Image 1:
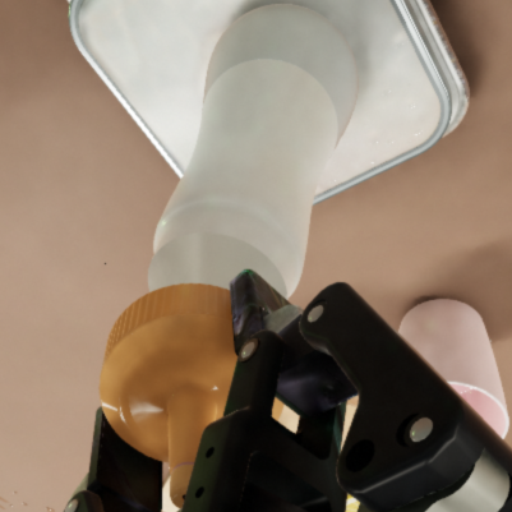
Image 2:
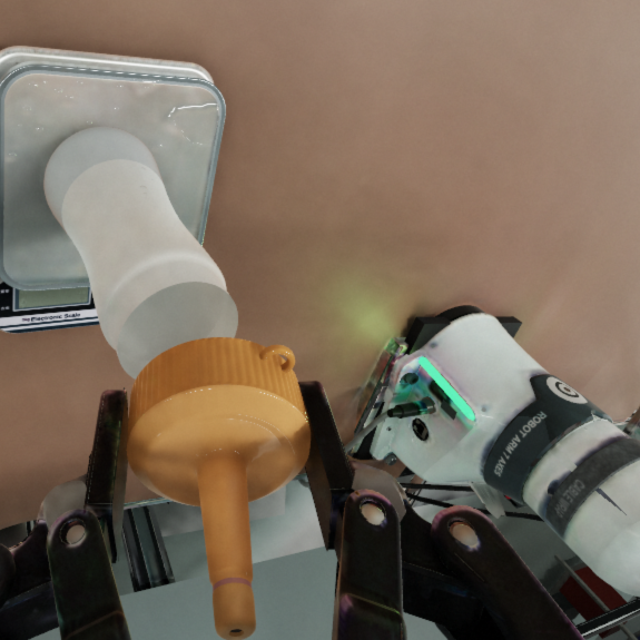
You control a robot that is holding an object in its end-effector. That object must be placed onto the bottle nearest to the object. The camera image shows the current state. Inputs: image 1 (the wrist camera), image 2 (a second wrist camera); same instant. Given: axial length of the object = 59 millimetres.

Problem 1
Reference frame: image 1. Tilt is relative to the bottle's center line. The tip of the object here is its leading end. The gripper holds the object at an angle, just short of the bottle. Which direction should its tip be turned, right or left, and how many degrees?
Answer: Right, 8 degrees
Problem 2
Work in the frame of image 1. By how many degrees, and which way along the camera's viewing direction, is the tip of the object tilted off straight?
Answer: 16° away from the camera
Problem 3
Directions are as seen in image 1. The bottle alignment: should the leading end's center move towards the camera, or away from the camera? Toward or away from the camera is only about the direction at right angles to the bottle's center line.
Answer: Towards
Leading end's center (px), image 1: x=194, y=362
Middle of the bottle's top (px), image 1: x=225, y=266
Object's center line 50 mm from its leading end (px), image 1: x=189, y=472
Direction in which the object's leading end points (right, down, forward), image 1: [-0.03, -0.57, 0.82]
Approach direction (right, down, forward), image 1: [0.18, -0.74, 0.65]
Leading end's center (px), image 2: x=215, y=400
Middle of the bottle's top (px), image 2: x=168, y=313
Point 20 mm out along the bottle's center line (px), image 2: x=185, y=348
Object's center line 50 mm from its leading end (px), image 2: x=231, y=582
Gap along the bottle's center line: 45.4 mm
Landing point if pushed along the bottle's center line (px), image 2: x=171, y=312
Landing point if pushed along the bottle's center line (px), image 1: x=224, y=268
